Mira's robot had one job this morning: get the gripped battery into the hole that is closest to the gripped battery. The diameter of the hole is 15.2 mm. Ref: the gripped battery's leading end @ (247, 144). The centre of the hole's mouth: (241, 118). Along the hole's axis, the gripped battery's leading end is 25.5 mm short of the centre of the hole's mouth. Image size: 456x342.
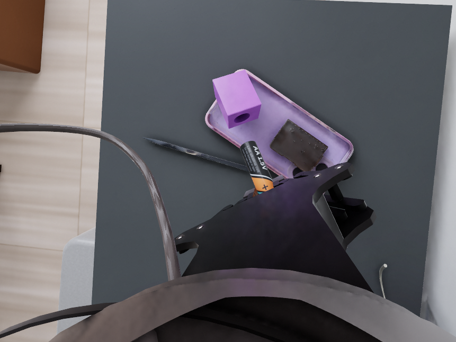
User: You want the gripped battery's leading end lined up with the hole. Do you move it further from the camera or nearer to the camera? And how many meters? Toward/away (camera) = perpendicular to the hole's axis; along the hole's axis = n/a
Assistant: Unclear from this view: somewhere between 0.0000 m and 0.0100 m further. I'd look again from closer, or from another side.

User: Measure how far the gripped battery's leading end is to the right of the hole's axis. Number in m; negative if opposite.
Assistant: -0.0048

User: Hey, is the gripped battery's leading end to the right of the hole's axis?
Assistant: no

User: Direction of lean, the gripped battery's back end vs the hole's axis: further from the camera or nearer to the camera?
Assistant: nearer

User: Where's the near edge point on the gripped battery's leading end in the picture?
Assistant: (245, 141)

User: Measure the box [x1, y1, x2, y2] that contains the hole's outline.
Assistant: [233, 113, 250, 122]

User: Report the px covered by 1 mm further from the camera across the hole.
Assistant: 0.4

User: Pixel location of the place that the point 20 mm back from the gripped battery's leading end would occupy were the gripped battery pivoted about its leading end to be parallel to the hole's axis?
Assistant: (257, 167)

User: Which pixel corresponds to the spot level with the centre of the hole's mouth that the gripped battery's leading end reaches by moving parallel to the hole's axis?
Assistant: (236, 118)
